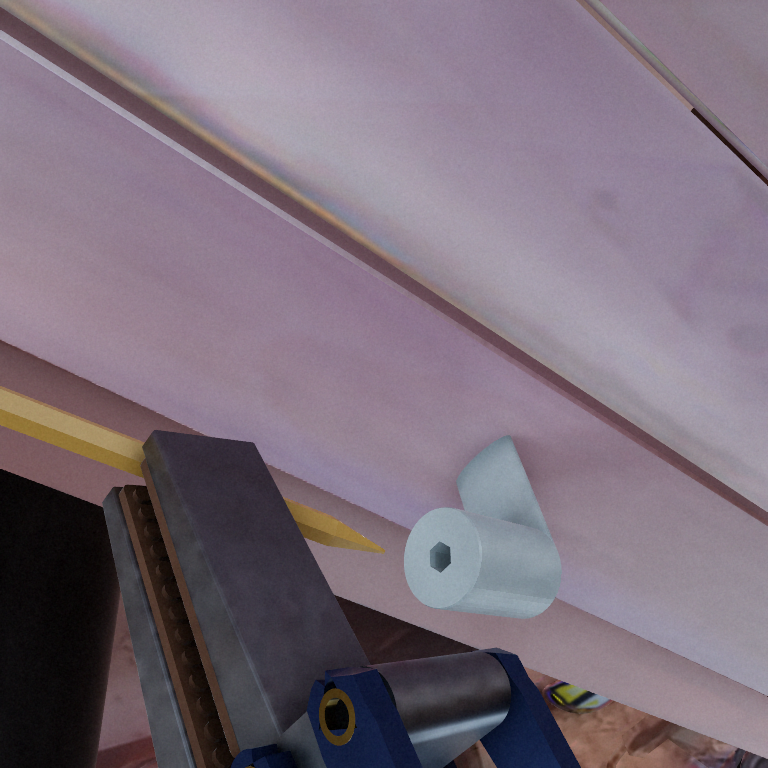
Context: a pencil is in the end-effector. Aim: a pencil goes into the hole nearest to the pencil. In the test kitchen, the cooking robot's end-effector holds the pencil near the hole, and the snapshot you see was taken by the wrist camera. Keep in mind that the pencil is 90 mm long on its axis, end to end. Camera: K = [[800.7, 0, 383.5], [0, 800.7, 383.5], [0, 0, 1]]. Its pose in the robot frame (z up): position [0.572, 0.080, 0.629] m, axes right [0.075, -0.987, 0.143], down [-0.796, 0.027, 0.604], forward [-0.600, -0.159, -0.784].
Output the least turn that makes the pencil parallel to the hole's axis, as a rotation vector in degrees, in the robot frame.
[13, -8, -3]
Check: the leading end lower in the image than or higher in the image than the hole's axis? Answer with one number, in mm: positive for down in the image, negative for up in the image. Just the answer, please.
1.0
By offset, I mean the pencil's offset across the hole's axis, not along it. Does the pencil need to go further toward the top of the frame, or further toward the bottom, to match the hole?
Further toward the top
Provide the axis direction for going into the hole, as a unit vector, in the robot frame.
[-0.56, -0.79, -0.27]
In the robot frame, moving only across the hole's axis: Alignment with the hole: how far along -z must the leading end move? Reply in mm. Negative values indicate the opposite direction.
3.3
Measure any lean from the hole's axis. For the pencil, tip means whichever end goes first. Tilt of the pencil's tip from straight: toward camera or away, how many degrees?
Toward, 13°
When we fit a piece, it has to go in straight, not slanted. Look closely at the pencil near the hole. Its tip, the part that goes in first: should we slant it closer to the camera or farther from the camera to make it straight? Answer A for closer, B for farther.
B
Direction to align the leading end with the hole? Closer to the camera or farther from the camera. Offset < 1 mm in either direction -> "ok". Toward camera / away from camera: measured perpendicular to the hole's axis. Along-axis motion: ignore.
Farther
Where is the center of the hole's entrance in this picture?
(440, 556)
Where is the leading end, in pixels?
(383, 551)
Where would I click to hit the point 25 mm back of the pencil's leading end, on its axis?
(283, 513)
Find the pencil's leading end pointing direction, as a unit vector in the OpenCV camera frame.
[0.79, 0.40, 0.46]
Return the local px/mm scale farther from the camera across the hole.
3.2
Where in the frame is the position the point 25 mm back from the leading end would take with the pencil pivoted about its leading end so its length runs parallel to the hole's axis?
(292, 535)
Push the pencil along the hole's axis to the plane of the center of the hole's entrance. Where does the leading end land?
(452, 563)
